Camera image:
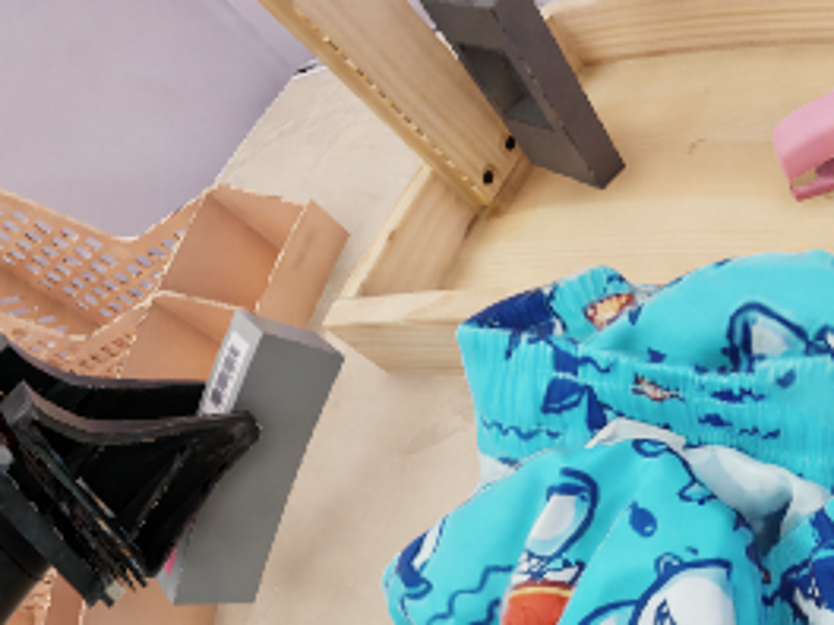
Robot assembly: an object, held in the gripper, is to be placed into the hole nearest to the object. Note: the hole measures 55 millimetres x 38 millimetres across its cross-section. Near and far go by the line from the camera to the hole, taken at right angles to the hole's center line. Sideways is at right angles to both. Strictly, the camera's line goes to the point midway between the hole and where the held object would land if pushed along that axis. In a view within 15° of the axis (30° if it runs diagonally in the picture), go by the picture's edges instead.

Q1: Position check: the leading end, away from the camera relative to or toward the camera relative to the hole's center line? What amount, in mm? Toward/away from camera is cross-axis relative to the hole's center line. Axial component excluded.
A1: Unclear from this view: somewhere between 4.0 mm toward and 14.0 mm away. I'd look again from closer, or from another side.
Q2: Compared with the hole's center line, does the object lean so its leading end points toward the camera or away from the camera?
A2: toward
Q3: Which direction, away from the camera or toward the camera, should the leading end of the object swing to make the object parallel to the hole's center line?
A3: away
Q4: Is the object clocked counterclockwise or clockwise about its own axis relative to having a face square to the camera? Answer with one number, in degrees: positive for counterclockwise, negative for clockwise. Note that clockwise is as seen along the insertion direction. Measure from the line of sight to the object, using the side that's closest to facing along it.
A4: -33
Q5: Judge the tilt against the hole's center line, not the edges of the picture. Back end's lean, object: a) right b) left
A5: a
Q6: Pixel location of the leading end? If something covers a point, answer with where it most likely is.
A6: (291, 332)
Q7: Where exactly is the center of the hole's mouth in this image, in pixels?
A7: (504, 86)
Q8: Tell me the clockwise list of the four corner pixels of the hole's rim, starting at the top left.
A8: (456, 43), (503, 52), (552, 130), (506, 115)
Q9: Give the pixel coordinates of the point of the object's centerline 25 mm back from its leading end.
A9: (268, 384)
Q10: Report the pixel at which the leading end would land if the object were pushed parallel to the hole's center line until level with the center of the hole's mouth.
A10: (500, 86)
